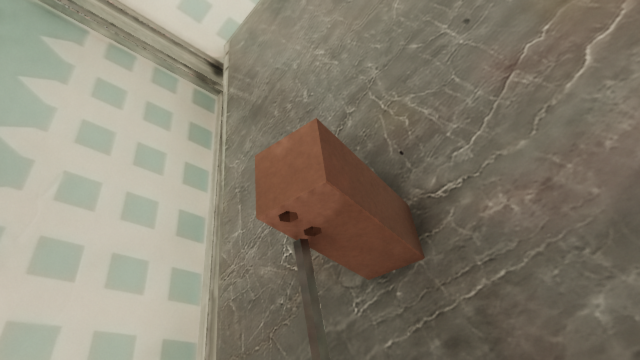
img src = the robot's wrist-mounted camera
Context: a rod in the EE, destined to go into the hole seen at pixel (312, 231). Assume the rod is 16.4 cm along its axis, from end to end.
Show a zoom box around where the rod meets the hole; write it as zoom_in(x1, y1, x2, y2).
zoom_in(230, 210, 360, 340)
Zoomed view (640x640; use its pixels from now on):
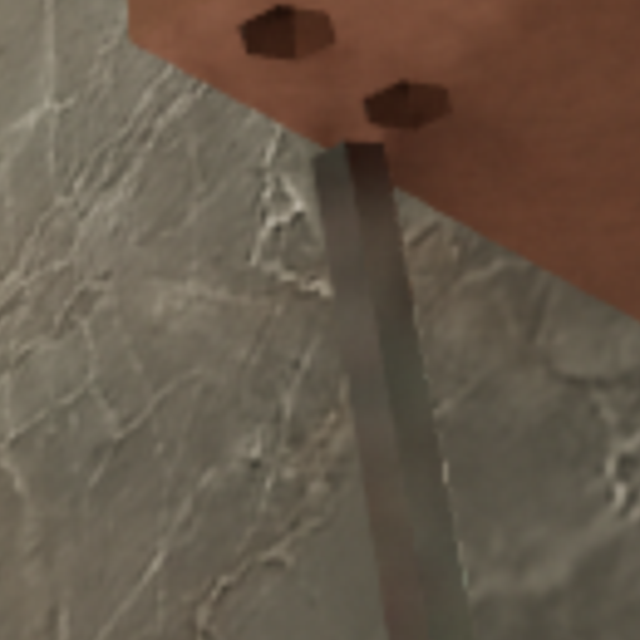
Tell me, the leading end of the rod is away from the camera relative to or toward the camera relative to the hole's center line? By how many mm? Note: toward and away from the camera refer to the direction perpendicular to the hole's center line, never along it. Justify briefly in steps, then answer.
Leading end at (350, 160), hole at (407, 105)
Gap along the axis ≈ 4.6 mm
Pushed straight in, it lands at (344, 97)
Its miss has a component of 15.5 px toward the camera
Scale that way ≈ 7.98 px/mm
Offset = 15.5 / 7.98 = 1.9 mm
Final answer: 1.9 mm toward
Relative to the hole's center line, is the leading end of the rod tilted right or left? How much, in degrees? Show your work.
Leading end at (350, 160)
20 mm back along its center line: (404, 470)
If it were straight, that would be at (381, 476)
The difference has a component of 23.9 px right
At about 17.96 px/mm, that's 23.9 / 17.96 = 1.3 mm
Its tail end leans asin(1.3 / 20) = 4° that way, so its leading end points left
Final answer: 4 degrees left
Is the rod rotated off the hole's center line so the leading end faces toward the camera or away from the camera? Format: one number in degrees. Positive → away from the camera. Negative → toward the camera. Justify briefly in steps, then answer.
If it were straight, the rod would be seen about 61° from end-on
It's seen about 60° from end-on
Its tail end leans 61 - 60 = 1° toward the camera, so its leading end points away from the camera
Final answer: 1
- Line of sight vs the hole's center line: 60 degrees
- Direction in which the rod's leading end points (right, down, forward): [-0.18, -0.77, 0.62]
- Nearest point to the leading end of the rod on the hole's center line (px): (415, 168)
